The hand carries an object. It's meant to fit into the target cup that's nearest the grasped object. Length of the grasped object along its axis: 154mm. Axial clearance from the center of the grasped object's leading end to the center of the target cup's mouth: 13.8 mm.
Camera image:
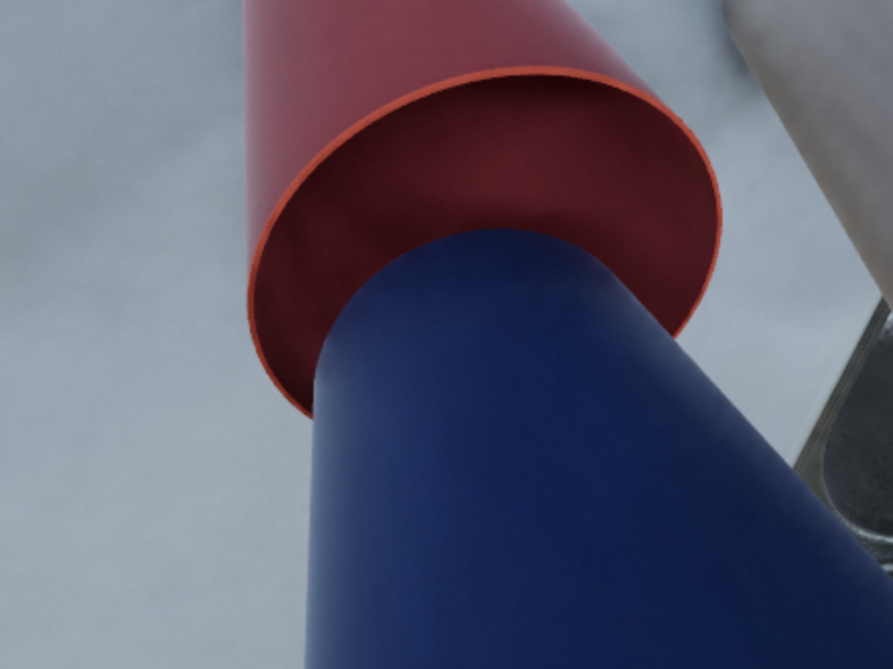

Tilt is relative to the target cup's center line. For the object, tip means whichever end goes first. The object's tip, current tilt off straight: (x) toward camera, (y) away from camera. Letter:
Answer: y
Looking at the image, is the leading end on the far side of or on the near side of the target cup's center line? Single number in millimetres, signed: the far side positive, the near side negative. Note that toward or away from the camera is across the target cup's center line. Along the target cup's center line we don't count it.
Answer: +7
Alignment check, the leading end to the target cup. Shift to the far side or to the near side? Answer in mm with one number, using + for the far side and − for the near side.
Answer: -7
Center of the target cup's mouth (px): [496, 278]
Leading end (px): [481, 371]
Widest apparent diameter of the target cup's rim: 478 px
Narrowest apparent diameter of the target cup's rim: 349 px
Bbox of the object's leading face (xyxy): [315, 225, 636, 504]
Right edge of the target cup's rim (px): [715, 191]
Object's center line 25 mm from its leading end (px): [512, 453]
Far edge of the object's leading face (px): [529, 489]
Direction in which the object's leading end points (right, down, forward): [-0.27, -0.41, 0.87]
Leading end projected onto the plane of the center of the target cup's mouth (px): [463, 321]
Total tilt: 12°
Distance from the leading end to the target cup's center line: 11 mm
